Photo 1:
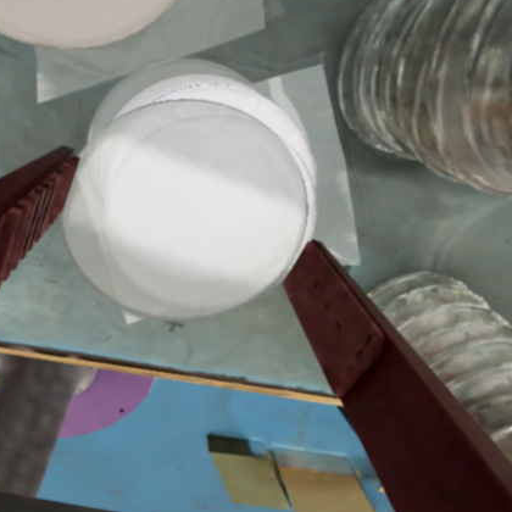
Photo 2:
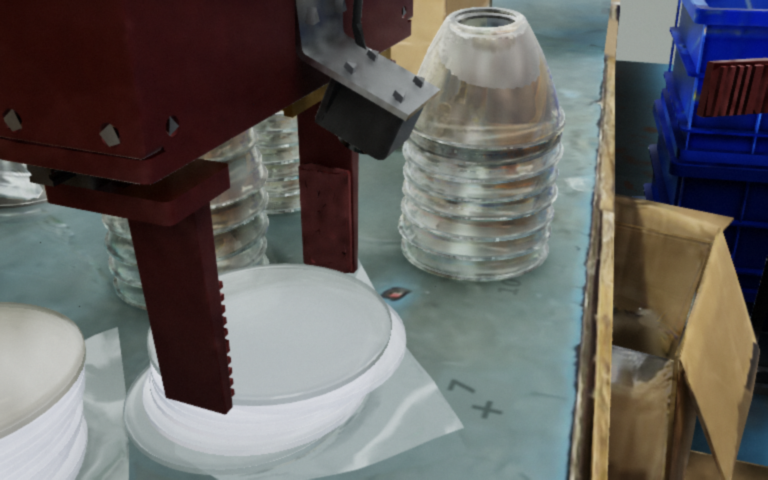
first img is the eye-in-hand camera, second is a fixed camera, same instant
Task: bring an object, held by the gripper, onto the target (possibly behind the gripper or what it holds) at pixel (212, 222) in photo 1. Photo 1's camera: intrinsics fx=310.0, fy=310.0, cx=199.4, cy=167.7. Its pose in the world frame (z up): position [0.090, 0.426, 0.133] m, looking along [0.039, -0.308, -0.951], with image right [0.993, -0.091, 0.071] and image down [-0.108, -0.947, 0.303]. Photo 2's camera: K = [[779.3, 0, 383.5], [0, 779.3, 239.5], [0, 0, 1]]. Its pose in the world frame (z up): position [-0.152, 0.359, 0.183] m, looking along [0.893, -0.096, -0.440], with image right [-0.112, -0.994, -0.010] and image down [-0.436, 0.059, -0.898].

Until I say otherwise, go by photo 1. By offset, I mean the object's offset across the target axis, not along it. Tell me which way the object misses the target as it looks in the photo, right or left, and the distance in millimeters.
Left, 9.6 millimeters
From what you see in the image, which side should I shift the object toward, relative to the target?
The right
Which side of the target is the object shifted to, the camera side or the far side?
The camera side, 7.4 mm.
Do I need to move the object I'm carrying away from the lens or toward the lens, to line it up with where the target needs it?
I need to move it away from the lens.
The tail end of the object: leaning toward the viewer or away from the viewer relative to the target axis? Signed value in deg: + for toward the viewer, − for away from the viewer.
0
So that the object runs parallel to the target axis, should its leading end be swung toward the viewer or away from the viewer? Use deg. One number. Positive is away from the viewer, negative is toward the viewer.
0
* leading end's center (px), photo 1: (186, 221)
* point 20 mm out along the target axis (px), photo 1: (218, 250)
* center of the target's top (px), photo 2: (292, 335)
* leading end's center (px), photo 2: (271, 328)
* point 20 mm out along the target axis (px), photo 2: (289, 288)
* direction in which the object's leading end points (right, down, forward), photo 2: [0.00, 0.89, 0.45]
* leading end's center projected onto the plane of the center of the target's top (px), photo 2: (273, 351)
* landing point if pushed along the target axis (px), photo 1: (185, 209)
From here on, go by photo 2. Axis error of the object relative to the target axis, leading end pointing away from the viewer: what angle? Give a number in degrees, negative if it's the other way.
1
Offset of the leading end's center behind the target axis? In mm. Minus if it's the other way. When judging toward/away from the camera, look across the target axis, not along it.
-9.6
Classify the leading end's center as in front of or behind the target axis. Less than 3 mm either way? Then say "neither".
in front
